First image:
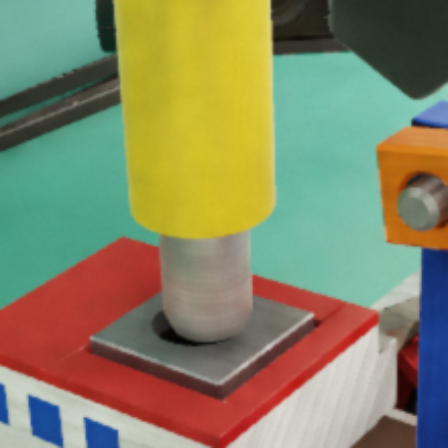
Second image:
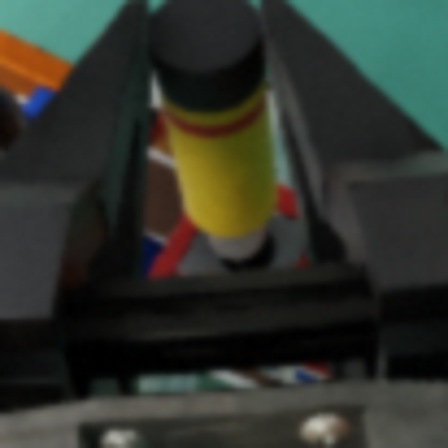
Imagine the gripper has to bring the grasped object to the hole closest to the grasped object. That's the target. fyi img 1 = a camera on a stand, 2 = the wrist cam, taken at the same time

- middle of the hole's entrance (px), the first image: [197, 322]
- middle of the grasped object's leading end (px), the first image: [208, 322]
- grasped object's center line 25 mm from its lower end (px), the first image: [201, 181]
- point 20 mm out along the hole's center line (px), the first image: [190, 210]
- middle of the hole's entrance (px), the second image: [247, 249]
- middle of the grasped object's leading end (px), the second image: [237, 240]
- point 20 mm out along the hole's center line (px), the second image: [241, 213]
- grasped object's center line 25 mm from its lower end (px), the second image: [229, 189]
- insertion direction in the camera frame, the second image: [0.04, 0.63, 0.77]
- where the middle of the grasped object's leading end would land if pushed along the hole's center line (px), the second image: [238, 242]
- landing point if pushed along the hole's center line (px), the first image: [209, 329]
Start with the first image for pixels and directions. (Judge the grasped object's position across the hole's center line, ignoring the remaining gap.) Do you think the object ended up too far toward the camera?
Yes
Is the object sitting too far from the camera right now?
No
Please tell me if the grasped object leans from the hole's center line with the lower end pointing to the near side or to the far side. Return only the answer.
far side
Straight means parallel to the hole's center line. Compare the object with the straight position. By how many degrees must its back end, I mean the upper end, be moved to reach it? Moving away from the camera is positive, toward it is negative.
+3°
